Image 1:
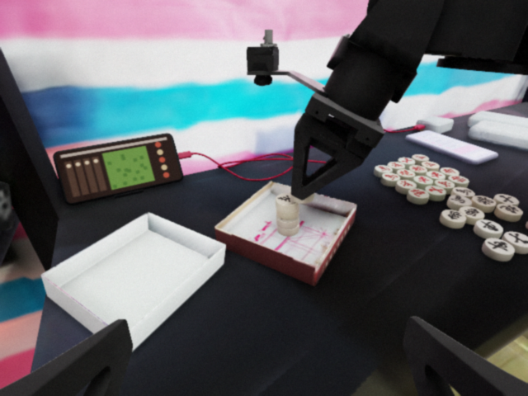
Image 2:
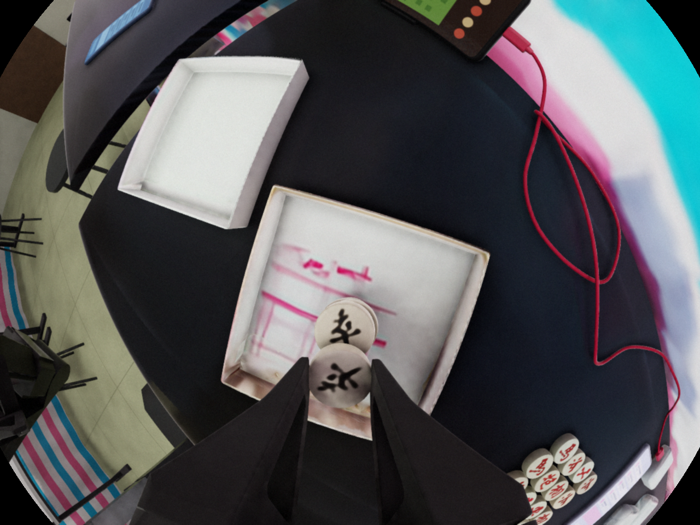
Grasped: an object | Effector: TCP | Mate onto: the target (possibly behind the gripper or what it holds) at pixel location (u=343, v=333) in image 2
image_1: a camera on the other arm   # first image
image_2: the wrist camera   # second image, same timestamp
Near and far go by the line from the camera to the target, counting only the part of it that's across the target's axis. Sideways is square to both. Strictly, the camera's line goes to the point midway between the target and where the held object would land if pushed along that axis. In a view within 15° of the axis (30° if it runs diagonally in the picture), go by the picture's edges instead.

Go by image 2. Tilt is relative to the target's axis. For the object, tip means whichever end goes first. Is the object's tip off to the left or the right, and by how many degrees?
The left, 6.1°
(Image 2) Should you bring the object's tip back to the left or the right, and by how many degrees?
The right, 6.1°
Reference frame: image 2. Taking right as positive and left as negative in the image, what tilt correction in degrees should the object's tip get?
6.1°
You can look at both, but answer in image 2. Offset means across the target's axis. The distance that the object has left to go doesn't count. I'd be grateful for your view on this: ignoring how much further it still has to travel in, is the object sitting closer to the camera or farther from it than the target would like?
farther
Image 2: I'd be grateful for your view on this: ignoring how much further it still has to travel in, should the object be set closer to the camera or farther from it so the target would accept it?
closer
